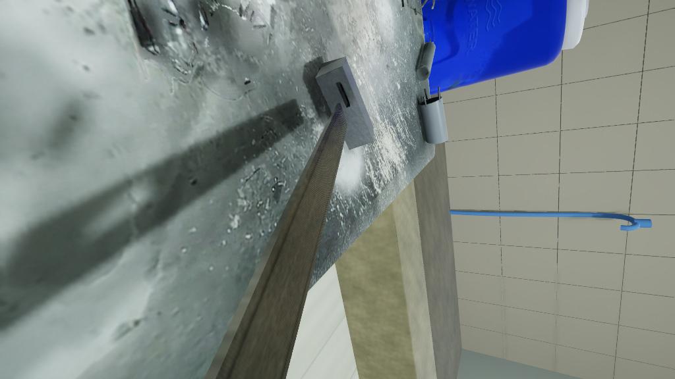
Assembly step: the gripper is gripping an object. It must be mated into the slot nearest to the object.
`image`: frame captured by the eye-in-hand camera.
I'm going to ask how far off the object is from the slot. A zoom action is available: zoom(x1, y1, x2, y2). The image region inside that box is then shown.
zoom(300, 70, 410, 180)
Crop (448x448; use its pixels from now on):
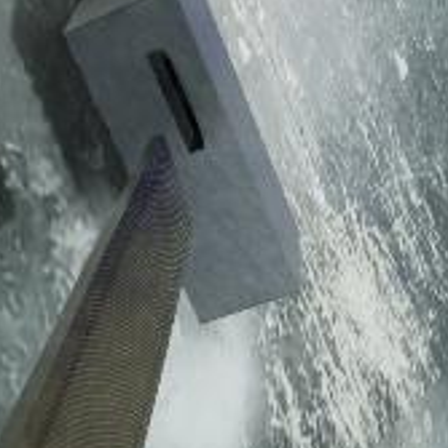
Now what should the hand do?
Swing the object's rear end 2.2° right and 2.2° to the far side, pivoting on its leading end. Roll it 5.7° counterclockwise, as seen from its rear end. Shift the object 2.7 mm left and 4.7 mm to the near side. Then guide it straight in.
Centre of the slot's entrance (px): [177, 101]
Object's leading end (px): [174, 185]
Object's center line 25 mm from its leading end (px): [155, 244]
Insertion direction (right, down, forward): [0.10, -0.59, 0.80]
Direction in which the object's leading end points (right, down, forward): [0.13, -0.55, 0.82]
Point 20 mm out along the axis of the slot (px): [167, 141]
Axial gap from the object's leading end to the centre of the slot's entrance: 25.7 mm
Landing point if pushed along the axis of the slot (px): [186, 130]
